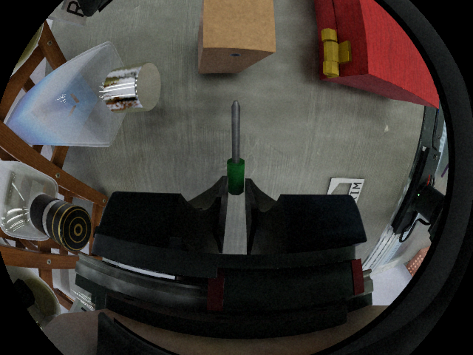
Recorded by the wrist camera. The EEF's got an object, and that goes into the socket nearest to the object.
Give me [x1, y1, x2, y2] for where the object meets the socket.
[180, 20, 310, 150]
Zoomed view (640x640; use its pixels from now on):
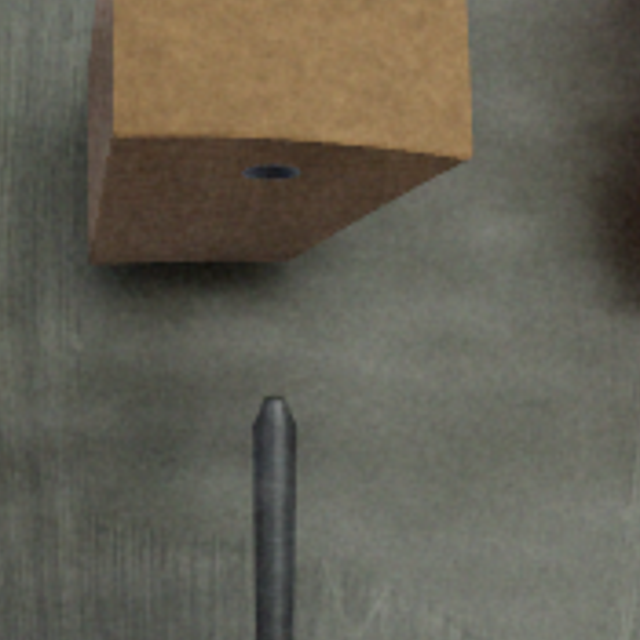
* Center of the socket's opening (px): [271, 172]
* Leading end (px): [274, 397]
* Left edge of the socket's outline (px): [245, 173]
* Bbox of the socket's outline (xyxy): [245, 165, 298, 179]
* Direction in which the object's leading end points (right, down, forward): [0.00, -0.80, -0.60]
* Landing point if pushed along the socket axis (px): [271, 173]
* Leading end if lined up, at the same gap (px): [275, 397]
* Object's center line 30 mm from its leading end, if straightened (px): [277, 607]

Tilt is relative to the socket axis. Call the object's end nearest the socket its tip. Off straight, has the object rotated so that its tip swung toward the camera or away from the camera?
Toward the camera

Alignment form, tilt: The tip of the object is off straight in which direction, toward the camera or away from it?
The tip is off straight by 12° toward the camera.

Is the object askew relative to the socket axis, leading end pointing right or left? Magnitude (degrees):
Right, 1 degree
